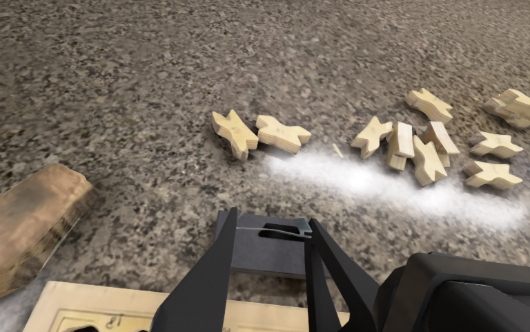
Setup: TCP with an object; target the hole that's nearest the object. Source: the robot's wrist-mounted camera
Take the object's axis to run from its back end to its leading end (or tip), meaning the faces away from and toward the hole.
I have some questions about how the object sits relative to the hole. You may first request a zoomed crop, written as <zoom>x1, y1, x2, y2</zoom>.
<zoom>170, 110, 350, 290</zoom>
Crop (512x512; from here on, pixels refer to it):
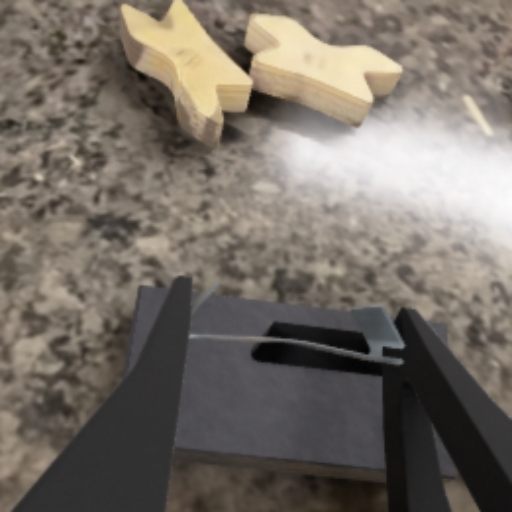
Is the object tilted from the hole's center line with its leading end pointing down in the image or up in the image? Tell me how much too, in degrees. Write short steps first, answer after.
Leading end at [277, 322]
20 mm back along its center line: [295, 322]
If it were straight, that would be at [294, 291]
The difference has a component of 29.0 px down in the image
At about 4.7 px/mm, that's 29.0 / 4.7 = 6.2 mm
Its back end leans asin(6.2 / 20) = 18° that way, so its leading end points up in the image
=> 18° up
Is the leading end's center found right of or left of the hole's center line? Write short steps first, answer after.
Leading end at [277, 322], hole at [333, 349]
Gap along the axis ≈ 40.0 mm
Pushed straight in, it lands at [252, 369]
Its miss has a component of 80.5 px left
Scale that way ≈ 3.49 px/mm
Offset = 80.5 / 3.49 = 23.1 mm
=> Left
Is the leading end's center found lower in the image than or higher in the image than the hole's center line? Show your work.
Leading end at [277, 322], hole at [333, 349]
Gap along the axis ≈ 40.0 mm
Pushed straight in, it lands at [252, 369]
Its miss has a component of 23.5 px down in the image
Scale that way ≈ 3.56 px/mm
Offset = 23.5 / 3.56 = 6.6 mm
=> Lower
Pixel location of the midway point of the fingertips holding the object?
[292, 311]
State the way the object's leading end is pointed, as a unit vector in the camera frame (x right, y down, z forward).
[-0.18, 0.22, 0.96]
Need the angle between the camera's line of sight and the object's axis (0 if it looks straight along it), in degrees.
11
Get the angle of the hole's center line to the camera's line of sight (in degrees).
22
